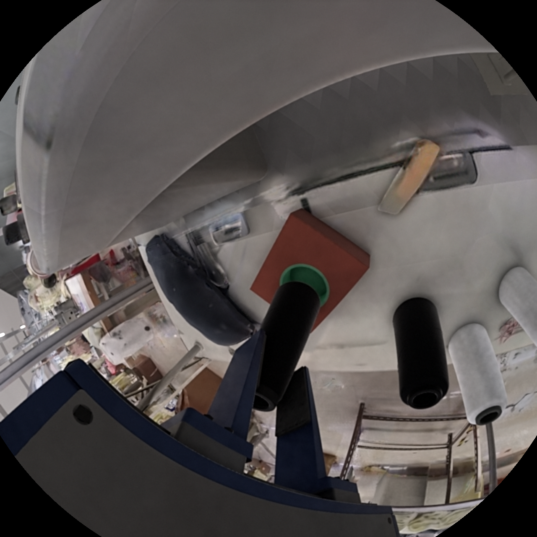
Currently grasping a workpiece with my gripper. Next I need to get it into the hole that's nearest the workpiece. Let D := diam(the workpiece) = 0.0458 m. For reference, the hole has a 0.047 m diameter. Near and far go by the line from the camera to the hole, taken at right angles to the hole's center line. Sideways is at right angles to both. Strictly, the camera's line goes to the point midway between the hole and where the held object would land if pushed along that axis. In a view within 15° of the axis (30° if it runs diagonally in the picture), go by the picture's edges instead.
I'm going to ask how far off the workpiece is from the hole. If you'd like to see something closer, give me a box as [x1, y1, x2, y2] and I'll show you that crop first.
[210, 250, 390, 430]
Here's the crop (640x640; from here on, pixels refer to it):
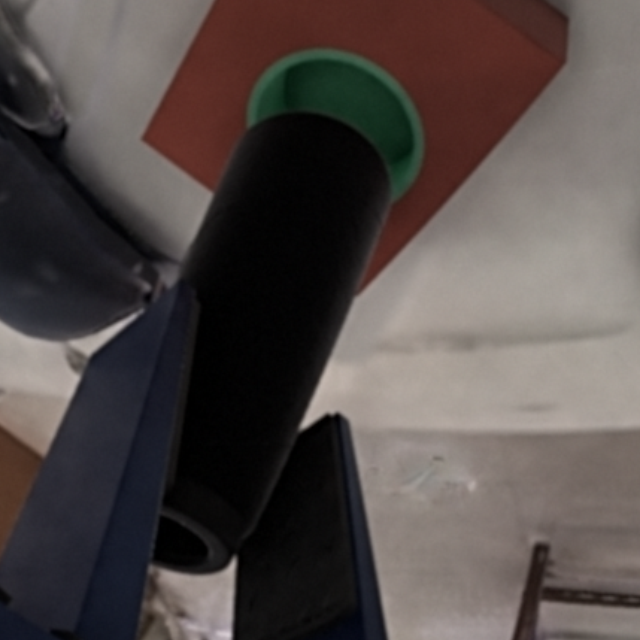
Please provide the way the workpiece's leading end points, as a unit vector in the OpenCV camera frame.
[0.34, -0.44, 0.83]
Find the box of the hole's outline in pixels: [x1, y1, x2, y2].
[255, 58, 414, 207]
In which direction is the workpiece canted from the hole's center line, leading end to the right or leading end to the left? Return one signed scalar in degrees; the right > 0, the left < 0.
-6.9
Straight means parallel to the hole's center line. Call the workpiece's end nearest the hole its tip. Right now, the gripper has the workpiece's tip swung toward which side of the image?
Left
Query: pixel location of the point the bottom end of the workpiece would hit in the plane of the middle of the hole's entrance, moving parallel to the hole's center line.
[324, 158]
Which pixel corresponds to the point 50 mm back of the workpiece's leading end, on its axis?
[261, 298]
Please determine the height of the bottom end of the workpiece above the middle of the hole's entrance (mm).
10.1 mm
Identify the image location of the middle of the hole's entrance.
[332, 136]
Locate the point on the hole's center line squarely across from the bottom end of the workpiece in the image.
[321, 154]
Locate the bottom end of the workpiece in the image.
[312, 175]
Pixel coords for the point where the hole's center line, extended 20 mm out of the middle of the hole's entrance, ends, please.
[309, 172]
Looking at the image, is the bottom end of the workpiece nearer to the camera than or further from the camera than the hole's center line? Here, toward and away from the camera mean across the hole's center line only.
further
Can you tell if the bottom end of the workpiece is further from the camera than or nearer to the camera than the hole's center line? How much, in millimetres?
further, 7.7 mm
